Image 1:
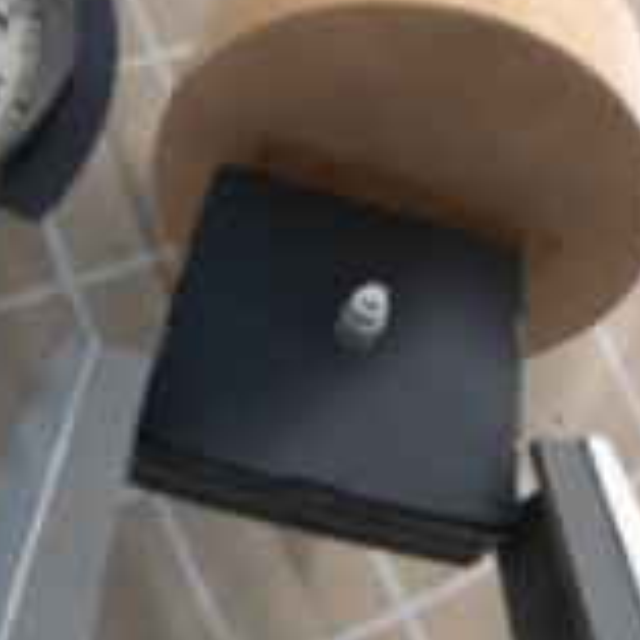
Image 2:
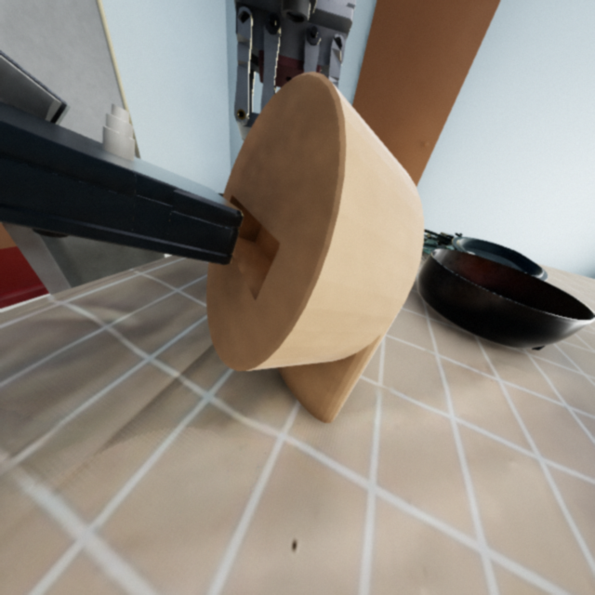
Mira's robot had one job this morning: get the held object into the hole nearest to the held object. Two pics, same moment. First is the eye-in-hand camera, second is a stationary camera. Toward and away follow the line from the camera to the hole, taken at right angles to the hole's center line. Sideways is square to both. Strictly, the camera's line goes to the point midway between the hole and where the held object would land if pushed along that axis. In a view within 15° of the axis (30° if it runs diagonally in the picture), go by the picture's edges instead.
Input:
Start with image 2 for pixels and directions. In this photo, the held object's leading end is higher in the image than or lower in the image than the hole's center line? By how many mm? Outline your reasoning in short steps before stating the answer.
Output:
Leading end at (219, 218), hole at (240, 235)
Gap along the axis ≈ 6.9 mm
Pushed straight in, it lands at (237, 225)
Its miss has a component of 8.6 px up in the image
Scale that way ≈ 2.69 px/mm
Offset = 8.6 / 2.69 = 3.2 mm
Answer: 3.2 mm higher
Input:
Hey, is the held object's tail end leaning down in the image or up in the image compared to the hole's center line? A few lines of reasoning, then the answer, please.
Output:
Leading end at (219, 218)
30 mm back along its center line: (107, 181)
If it were straight, that would be at (108, 177)
The difference has a component of 3.6 px down in the image
At about 3.82 px/mm, that's 3.6 / 3.82 = 0.9 mm
Its tail end leans asin(0.9 / 30) = 2° that way, so its leading end points up in the image
Answer: down
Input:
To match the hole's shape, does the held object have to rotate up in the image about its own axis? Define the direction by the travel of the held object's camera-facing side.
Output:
no
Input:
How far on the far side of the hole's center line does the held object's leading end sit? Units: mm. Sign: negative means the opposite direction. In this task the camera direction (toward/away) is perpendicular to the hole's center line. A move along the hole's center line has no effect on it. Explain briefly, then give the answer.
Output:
Image 2: leading end at (219, 218), hole at (240, 235)
Image 1: leading end at (363, 228), hole at (402, 220)
Let g be the gap along the axis, d the offset away from image 2's camera, and s the offset downward in image 2
s ≈ -3.2 mm
In image 2 it looks 8.7 mm out along the axis: 0.95 g + 0.31 d + 0.01 s = 8.7
In image 1 it looks -6.7 mm across the axis (right is positive): -1.0 d - 0.05 s = -6.7
Solving: g = 7.0 mm, d = 6.9 mm
Answer: +6.9
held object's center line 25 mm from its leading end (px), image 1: (344, 343)
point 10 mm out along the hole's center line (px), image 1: (397, 260)
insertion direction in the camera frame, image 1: [0.15, -0.62, 0.77]
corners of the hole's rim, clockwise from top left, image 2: (231, 194), (280, 243), (255, 301), (220, 231)
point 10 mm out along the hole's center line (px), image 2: (212, 225)
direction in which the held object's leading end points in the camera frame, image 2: [0.79, 0.09, 0.61]
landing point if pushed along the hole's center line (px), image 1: (368, 201)
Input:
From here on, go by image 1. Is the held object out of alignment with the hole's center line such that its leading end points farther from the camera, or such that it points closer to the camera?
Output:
closer
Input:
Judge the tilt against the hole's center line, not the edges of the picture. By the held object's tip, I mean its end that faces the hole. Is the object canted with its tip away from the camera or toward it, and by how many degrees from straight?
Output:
Tip toward the camera, 2°
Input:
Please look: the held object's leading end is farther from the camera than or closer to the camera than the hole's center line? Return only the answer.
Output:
closer
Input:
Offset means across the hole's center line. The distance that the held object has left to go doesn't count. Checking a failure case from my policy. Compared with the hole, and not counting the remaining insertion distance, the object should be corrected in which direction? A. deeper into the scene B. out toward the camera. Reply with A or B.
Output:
A
